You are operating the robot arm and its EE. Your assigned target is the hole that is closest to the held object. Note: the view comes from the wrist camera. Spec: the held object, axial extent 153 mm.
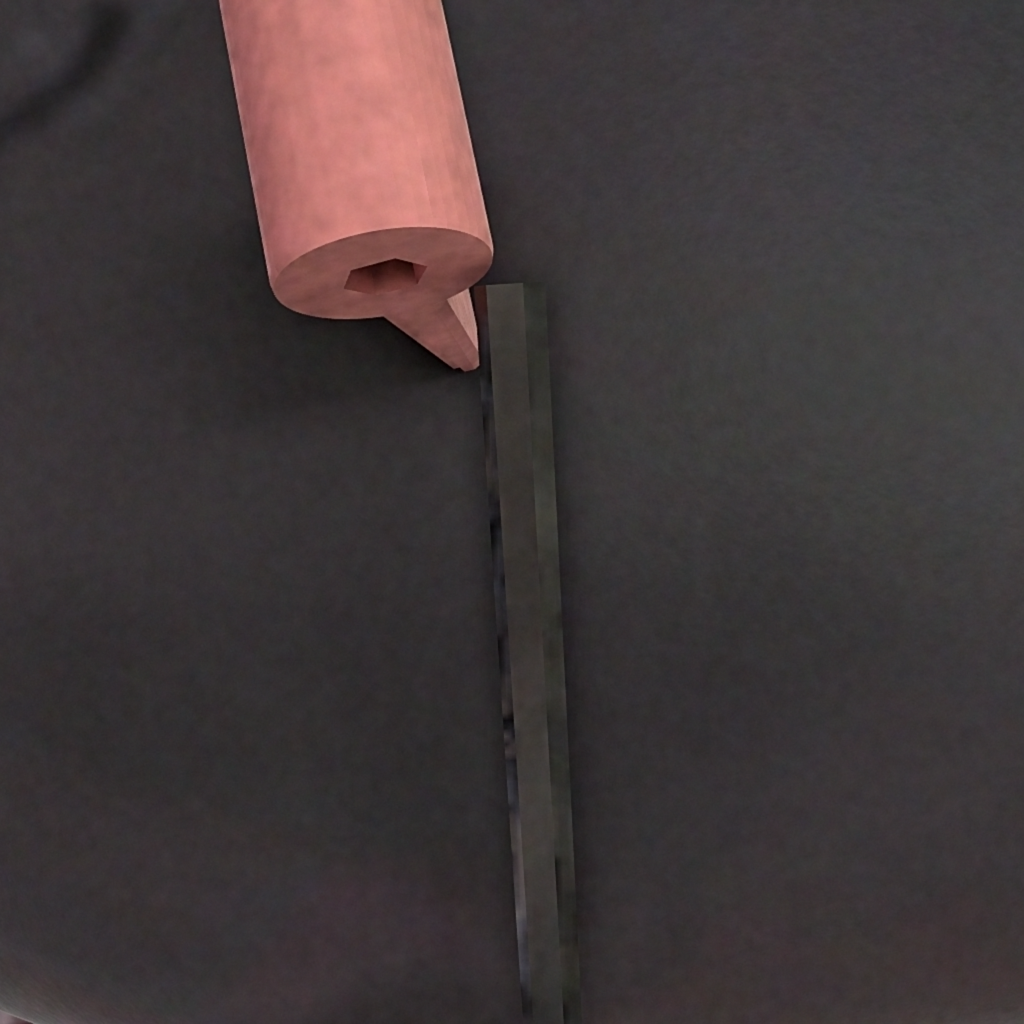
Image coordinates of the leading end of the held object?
(509, 284)
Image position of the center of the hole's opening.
(385, 277)
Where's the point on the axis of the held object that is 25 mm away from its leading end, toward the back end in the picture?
(526, 594)
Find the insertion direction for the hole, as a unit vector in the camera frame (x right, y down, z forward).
[-0.20, -0.97, 0.11]
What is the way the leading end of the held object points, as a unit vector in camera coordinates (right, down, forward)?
[-0.06, -0.97, -0.23]
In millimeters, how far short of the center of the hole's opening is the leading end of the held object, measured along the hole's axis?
1.8 mm
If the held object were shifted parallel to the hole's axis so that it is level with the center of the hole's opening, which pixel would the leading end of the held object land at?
(504, 262)
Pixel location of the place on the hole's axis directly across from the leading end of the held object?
(389, 300)
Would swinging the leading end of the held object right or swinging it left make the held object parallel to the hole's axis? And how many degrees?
left, 8°
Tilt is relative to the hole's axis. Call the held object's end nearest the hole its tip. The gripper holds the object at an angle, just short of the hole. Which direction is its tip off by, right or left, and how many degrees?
Right, 8 degrees
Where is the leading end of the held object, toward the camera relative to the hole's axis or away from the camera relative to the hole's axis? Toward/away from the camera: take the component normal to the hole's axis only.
away
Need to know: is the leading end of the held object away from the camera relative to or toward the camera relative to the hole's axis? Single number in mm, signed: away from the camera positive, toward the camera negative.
1.6
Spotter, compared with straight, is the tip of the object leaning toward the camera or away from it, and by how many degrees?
Toward the camera, 20°
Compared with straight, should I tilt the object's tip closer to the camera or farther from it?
Farther from the camera.
